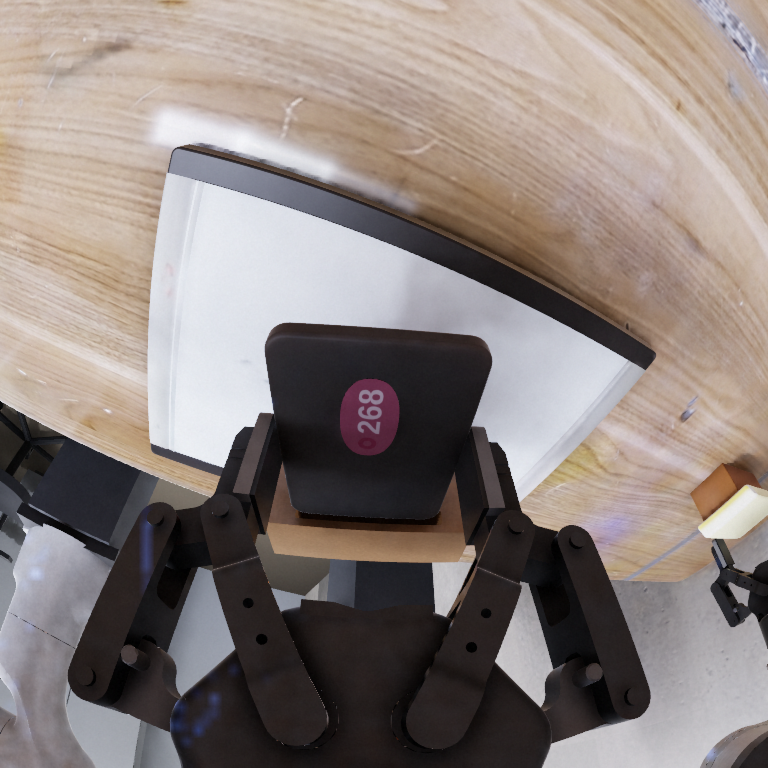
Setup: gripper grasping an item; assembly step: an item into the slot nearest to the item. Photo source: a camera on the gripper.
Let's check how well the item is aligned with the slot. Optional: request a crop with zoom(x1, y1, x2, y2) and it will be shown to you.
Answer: zoom(230, 210, 570, 550)
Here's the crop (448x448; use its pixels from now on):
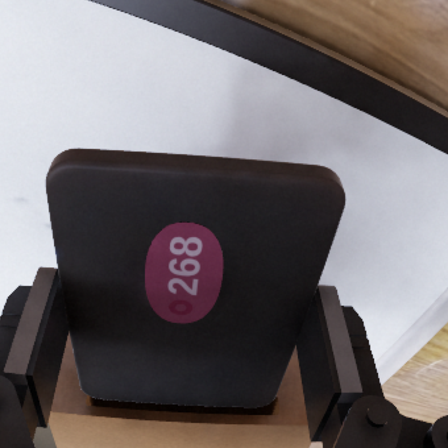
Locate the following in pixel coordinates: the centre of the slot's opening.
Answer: (183, 402)
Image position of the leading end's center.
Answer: (177, 397)
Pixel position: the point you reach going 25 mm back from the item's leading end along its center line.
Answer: (181, 358)
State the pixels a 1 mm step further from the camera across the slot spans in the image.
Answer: 2.4
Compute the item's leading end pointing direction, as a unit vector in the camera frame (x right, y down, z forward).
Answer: [-0.08, 0.74, 0.67]
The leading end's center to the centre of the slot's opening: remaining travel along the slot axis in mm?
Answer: 2 mm
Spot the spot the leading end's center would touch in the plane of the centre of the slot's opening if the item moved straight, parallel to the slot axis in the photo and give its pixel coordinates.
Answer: (177, 400)
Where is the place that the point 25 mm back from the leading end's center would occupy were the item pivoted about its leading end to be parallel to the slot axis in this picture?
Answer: (181, 354)
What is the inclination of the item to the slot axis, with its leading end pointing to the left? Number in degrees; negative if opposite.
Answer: 0
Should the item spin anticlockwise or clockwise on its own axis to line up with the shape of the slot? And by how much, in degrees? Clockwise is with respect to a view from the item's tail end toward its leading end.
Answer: 0°
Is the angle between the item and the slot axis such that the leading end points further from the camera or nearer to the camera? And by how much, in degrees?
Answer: 3° further
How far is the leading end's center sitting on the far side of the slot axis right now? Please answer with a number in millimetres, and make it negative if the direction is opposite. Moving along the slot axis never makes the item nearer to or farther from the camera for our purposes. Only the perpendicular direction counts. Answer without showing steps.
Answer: 0
